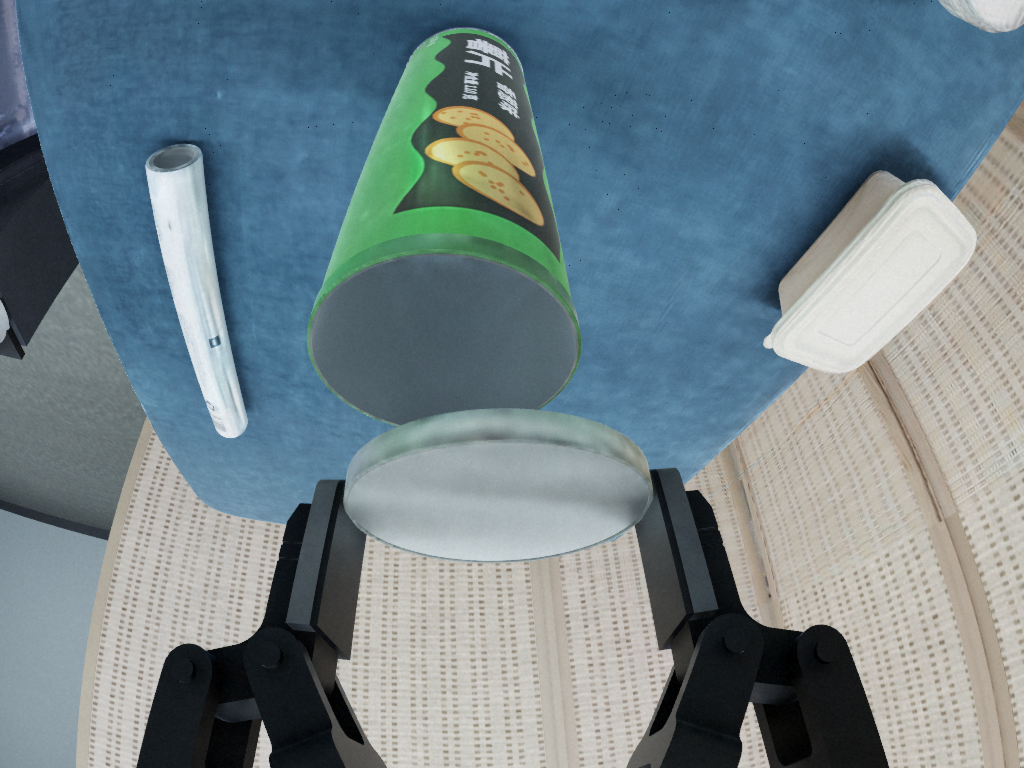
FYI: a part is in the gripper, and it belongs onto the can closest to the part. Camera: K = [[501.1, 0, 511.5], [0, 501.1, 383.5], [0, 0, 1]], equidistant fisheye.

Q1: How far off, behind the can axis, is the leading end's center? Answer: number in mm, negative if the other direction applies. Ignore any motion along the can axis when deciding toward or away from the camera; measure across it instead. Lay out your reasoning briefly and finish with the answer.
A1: Leading end at [498, 492], can at [443, 360]
Gap along the axis ≈ 29.4 mm
Pushed straight on, it lands at [494, 390]
Its miss has a component of 29.4 px away from the viewer
Scale that way ≈ 2.43 px/mm
Offset = 29.4 / 2.43 = 12.1 mm
So: 12.1

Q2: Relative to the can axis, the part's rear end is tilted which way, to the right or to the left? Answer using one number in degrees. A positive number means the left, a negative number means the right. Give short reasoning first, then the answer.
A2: Leading end at [498, 492]
10 mm back along its center line: [499, 532]
If it were straight, that would be at [499, 532]
The difference has a component of 0.5 px to the left
At about 4.49 px/mm, that's 0.5 / 4.49 = 0.1 mm
Its rear end leans asin(0.1 / 10) = 1° that way, so its leading end points to the right
So: 1
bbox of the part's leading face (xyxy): [347, 407, 647, 541]
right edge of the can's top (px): [580, 361]
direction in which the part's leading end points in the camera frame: [-0.04, -0.80, 0.60]
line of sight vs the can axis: 50°
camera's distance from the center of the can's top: 12.2 cm
